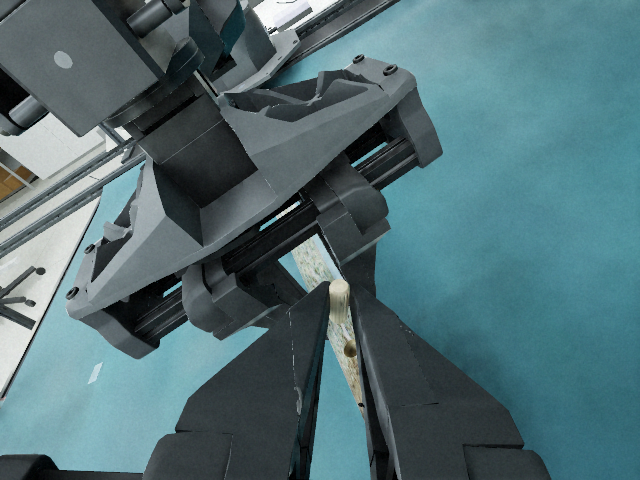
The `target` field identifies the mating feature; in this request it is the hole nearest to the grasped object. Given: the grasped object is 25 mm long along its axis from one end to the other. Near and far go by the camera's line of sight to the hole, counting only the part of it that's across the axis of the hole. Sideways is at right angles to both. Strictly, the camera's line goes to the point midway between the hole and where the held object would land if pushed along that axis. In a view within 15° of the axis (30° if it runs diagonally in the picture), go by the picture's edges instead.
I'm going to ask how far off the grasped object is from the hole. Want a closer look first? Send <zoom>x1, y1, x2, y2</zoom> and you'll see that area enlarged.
<zoom>250, 250, 380, 380</zoom>
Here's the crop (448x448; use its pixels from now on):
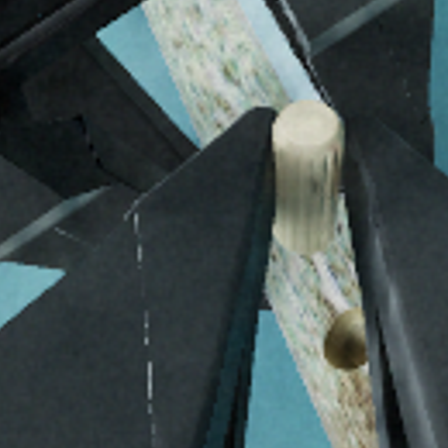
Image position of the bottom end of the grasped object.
[304, 233]
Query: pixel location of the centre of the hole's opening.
[351, 338]
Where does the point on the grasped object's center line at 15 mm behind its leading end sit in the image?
[307, 168]
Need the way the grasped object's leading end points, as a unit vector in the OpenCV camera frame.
[0.02, 0.66, 0.75]
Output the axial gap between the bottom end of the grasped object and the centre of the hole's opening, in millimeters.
13.8
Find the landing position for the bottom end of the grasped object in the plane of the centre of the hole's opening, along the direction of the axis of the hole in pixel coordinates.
[349, 284]
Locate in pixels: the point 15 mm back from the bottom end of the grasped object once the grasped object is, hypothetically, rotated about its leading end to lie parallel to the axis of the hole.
[248, 171]
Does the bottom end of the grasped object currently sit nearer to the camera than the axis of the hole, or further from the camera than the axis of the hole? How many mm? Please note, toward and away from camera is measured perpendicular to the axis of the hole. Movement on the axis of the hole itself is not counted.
6.1 mm further
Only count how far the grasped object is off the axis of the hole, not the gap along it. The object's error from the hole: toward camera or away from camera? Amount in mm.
Away from camera, 6.1 mm.
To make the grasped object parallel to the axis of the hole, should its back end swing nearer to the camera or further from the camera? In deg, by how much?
18° further
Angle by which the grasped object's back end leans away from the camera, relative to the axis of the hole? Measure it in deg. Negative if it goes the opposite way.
-18
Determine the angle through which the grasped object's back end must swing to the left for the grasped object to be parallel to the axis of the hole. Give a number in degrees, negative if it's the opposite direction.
20
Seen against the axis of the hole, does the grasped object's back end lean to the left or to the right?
Right
